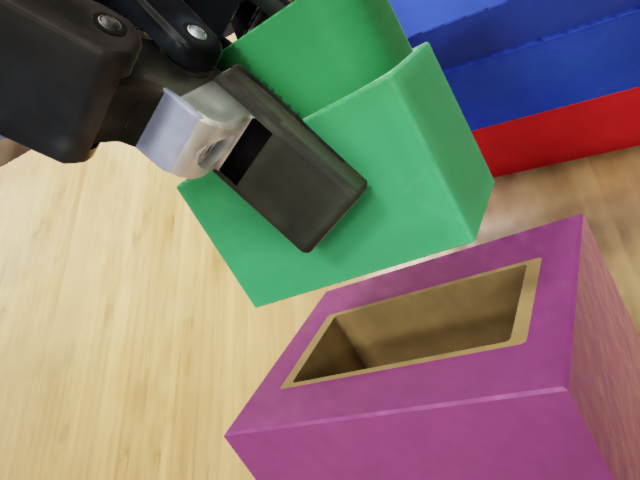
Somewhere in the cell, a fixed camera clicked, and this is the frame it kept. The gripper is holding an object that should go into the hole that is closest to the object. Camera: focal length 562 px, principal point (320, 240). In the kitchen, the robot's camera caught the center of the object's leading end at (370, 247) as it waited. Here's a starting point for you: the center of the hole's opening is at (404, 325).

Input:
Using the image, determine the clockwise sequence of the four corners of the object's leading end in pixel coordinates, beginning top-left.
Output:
(301, 250), (495, 180), (475, 241), (253, 308)
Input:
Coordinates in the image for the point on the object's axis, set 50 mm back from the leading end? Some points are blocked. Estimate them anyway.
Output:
(270, 70)
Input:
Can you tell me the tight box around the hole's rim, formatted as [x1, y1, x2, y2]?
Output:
[291, 264, 527, 383]
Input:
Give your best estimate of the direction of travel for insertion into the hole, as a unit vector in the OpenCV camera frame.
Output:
[0.50, 0.83, 0.25]
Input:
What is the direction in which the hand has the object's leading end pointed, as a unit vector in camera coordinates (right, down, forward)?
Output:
[0.49, 0.83, 0.27]
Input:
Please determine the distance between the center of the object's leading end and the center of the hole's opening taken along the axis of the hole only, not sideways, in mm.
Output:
24.7 mm
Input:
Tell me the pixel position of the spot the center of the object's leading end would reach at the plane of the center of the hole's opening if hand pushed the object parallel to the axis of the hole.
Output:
(414, 322)
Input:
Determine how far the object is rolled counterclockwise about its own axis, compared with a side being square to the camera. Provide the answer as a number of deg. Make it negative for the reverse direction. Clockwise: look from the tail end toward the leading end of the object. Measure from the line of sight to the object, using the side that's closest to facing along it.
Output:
-31
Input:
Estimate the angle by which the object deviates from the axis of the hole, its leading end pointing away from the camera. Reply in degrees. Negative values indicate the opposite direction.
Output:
1
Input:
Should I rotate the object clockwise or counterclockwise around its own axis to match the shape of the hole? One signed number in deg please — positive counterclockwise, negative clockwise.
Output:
-1
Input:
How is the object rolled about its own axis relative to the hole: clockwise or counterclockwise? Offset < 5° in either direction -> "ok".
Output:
ok
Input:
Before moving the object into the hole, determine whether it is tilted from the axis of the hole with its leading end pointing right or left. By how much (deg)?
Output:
left, 1°
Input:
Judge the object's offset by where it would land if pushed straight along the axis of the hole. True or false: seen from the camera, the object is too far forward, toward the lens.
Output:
True
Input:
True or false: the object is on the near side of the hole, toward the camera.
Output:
True
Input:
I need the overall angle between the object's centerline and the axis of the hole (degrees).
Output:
1°
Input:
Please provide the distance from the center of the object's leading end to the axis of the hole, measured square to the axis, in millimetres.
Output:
3.0 mm
